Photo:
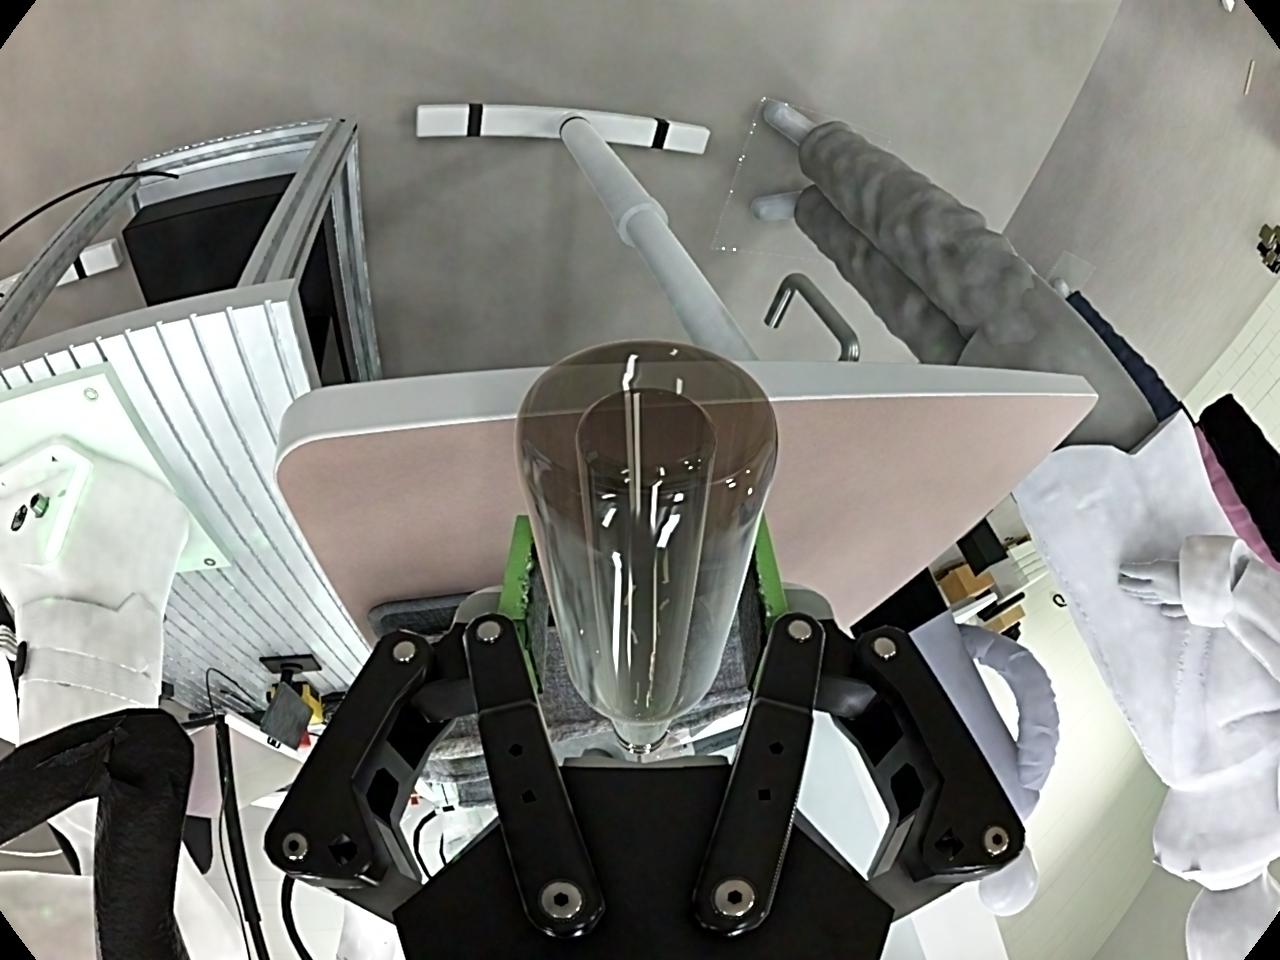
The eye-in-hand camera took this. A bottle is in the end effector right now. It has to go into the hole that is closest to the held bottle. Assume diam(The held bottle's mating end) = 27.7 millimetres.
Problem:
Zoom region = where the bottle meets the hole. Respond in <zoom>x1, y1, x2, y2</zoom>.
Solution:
<zoom>440, 610, 740, 910</zoom>
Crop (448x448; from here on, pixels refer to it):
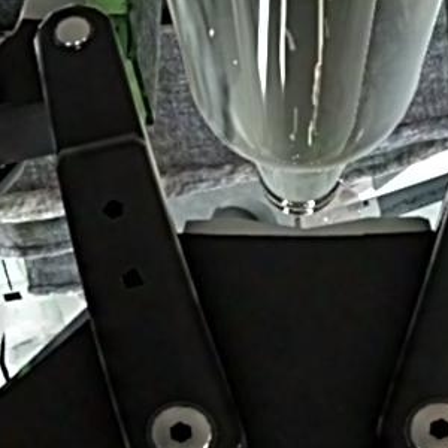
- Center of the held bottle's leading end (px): [300, 180]
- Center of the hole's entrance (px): [244, 229]
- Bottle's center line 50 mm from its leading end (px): [301, 127]
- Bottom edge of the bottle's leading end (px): [300, 217]
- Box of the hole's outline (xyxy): [208, 196, 278, 263]
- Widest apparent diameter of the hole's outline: 71 px
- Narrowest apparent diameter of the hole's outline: 66 px
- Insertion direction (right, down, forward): [-0.24, 0.60, 0.76]

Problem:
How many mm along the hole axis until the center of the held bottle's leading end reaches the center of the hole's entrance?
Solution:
Can't tell exactly when looking along the axis: roughly 103 to 143 mm. A look from the side would settle it.
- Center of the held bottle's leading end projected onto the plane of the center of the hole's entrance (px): [235, 229]
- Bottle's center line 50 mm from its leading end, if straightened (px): [344, 146]

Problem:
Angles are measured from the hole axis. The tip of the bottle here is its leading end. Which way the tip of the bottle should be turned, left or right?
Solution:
It should be turned to the left.

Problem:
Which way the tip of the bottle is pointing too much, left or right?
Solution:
It points too much to the right.

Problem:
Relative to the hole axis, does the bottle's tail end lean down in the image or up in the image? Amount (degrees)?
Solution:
Up, 6°

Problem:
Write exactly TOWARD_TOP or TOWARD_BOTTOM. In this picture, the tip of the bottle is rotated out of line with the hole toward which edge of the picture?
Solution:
TOWARD_BOTTOM
